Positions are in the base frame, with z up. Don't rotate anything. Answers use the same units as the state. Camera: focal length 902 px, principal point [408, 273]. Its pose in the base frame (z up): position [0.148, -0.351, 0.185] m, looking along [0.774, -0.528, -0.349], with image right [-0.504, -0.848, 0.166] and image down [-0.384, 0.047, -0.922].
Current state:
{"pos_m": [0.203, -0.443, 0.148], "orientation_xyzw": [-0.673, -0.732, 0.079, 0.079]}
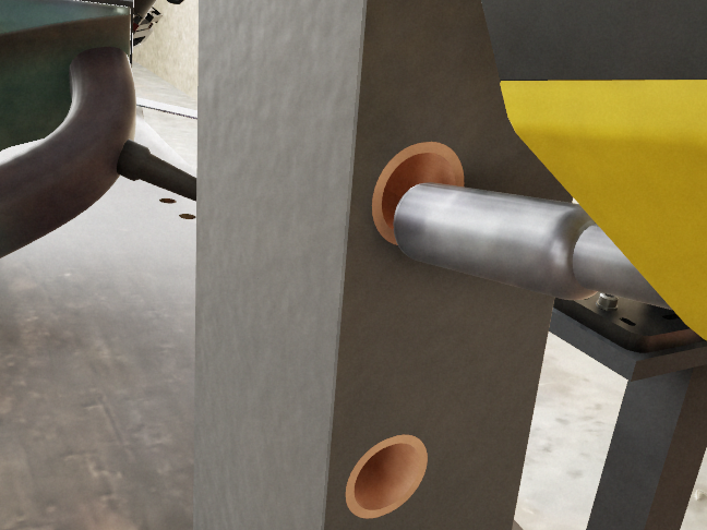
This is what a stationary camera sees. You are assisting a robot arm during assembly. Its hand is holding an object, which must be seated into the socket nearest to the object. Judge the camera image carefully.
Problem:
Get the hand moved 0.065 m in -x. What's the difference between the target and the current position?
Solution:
[-0.065, 0.000, 0.000]
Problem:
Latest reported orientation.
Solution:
[-0.673, -0.732, 0.079, 0.079]
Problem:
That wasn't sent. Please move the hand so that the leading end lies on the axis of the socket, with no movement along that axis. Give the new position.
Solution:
[0.203, -0.443, 0.152]
